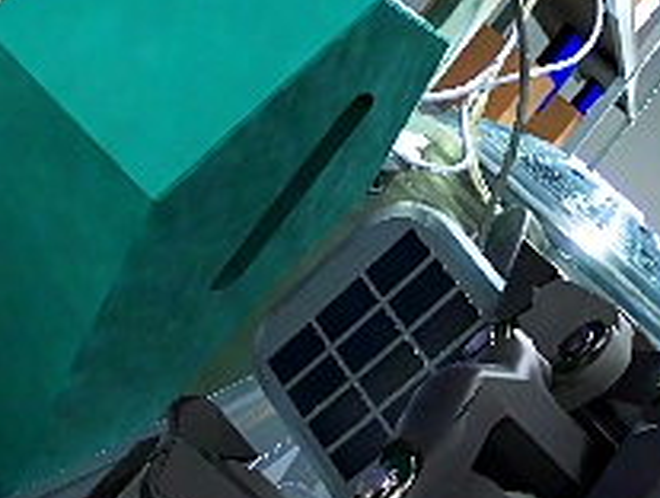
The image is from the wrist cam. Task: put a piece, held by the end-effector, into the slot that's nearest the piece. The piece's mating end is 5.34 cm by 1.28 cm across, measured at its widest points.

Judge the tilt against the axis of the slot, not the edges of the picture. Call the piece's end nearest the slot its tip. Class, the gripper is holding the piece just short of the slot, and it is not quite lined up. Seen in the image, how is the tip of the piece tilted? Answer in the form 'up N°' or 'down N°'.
up 10°

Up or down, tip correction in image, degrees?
Down 10°

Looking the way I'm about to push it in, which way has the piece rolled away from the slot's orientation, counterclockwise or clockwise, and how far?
Clockwise, 3°.

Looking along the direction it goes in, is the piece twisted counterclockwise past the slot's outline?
No.

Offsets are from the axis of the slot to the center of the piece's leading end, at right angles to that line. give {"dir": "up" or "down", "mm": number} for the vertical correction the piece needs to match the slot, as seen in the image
{"dir": "up", "mm": 5.7}

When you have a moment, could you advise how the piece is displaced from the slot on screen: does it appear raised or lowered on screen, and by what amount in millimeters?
Lowered, 5.7 mm

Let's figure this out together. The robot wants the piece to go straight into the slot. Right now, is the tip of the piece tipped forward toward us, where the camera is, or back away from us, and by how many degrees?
Back away from us, 12 degrees.

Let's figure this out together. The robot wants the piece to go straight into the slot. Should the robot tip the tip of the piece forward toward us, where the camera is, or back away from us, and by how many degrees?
Forward toward us, 12 degrees.
